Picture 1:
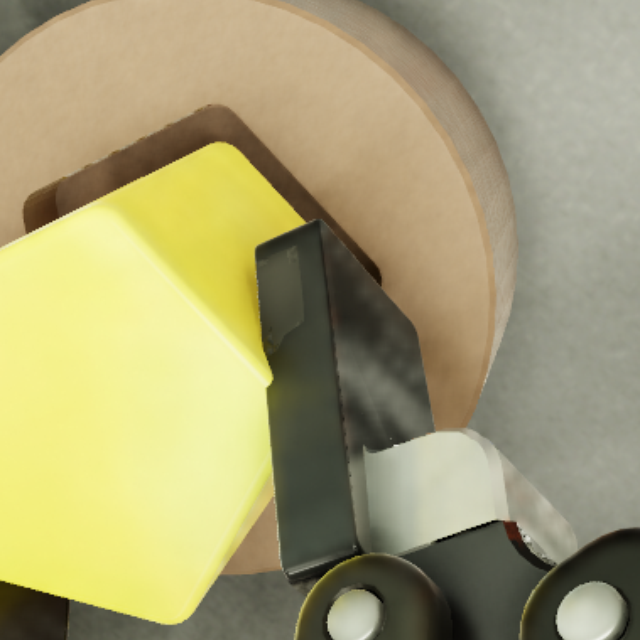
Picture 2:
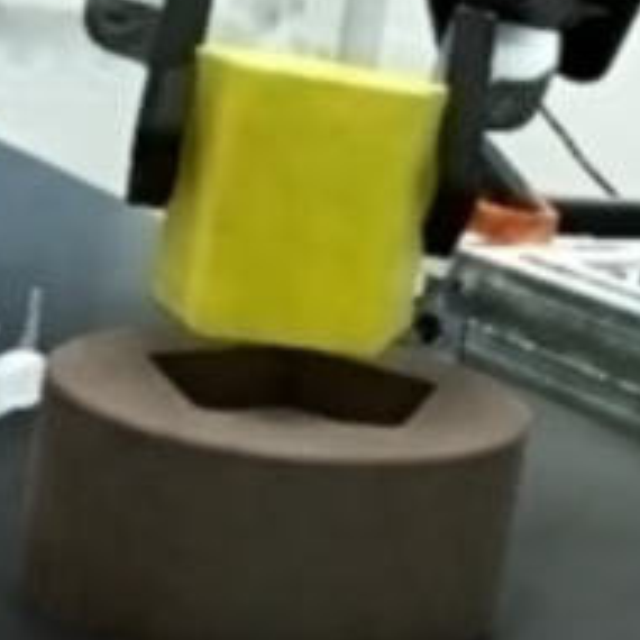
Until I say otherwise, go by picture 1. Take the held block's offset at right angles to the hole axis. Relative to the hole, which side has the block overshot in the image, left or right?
Right
